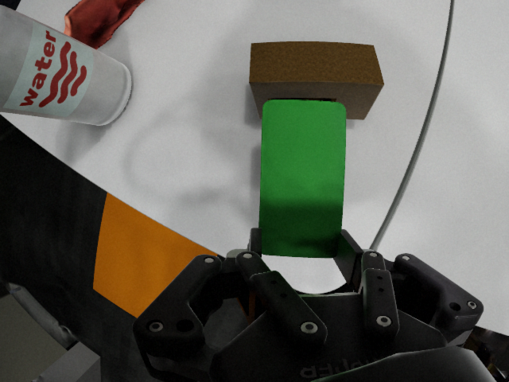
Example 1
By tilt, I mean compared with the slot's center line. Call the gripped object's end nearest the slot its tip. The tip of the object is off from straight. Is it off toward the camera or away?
toward

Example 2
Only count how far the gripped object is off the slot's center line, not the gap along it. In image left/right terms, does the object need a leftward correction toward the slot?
Yes

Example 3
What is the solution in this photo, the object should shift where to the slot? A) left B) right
A

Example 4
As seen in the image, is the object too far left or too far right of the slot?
Too far right

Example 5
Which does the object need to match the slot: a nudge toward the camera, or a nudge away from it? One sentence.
It needs a nudge away from the camera.

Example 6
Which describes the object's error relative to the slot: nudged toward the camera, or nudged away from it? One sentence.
It's nudged toward the camera.

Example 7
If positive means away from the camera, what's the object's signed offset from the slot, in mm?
-34.2 mm

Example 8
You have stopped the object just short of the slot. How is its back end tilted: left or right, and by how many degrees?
Left, 3°

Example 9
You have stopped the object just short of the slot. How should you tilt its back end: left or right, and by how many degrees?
Right, 3°
